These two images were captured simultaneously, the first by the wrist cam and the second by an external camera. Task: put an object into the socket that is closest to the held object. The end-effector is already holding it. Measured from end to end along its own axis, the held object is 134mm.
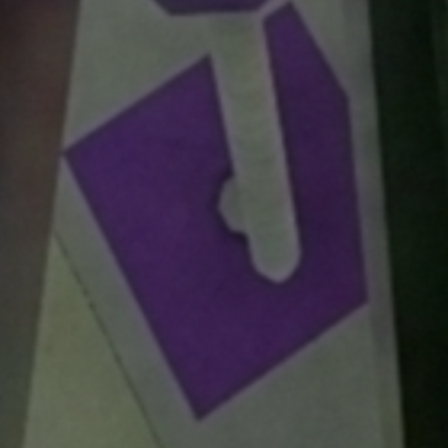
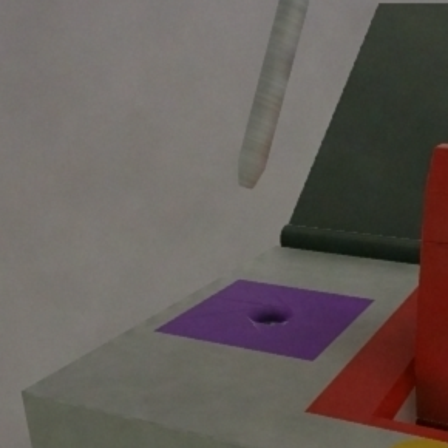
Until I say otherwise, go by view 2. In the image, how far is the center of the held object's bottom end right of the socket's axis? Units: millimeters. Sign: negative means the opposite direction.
-4

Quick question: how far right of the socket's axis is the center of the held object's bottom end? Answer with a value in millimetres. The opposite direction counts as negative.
-4

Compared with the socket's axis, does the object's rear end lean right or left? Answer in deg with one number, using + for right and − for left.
+16.8

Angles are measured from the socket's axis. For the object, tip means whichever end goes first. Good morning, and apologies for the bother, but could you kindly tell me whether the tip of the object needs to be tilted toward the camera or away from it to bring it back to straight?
Away

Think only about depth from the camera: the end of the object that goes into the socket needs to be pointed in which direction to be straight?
Away from the camera

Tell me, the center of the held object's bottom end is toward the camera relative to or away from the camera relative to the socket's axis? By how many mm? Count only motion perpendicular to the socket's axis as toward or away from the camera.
9 mm toward

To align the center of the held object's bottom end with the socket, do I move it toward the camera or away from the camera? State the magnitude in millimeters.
9 mm away
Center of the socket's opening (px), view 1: (246, 201)
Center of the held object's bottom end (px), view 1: (278, 268)
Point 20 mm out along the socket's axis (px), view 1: (231, 190)
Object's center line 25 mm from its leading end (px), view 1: (259, 164)
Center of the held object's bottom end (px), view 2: (245, 187)
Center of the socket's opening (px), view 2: (270, 314)
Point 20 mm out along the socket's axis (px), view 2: (268, 219)
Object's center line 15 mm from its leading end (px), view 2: (267, 103)
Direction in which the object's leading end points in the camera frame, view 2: [-0.28, 0.94, 0.18]
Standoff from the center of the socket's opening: 28 mm
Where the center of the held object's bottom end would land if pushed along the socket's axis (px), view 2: (251, 332)
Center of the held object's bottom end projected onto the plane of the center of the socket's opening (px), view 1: (294, 274)

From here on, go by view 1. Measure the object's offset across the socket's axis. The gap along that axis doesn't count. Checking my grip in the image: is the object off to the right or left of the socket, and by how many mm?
Right, 6 mm

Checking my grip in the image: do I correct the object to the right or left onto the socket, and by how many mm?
Left, 6 mm
